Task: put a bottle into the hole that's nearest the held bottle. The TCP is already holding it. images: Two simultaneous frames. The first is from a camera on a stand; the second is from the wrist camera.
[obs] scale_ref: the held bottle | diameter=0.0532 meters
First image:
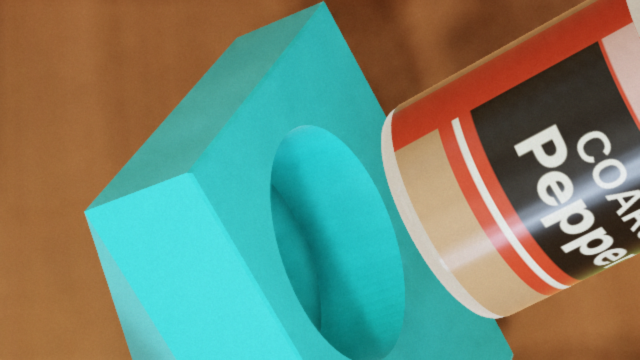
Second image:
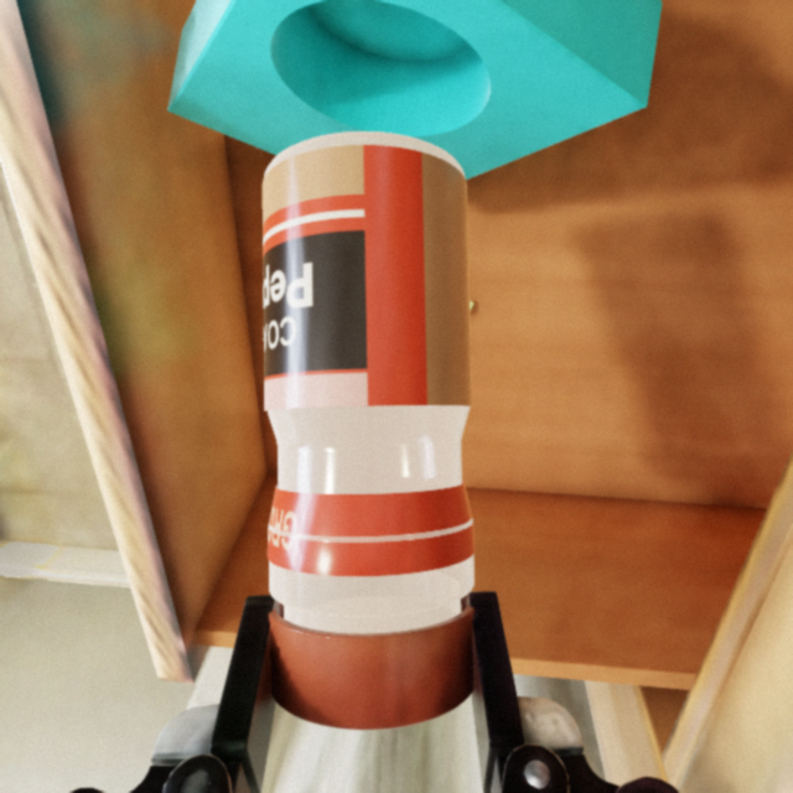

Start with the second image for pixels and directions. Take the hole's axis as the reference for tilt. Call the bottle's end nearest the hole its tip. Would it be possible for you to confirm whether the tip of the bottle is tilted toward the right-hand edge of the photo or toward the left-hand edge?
It is tilted toward the left-hand edge.
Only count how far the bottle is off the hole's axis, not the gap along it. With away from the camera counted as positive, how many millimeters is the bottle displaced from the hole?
2 mm
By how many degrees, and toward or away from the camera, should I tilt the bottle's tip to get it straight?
2 degrees, toward the camera.
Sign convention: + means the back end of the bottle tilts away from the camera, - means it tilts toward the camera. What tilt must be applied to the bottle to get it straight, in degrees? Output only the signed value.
+2
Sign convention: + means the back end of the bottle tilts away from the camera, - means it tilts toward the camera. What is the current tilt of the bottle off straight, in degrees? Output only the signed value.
-2
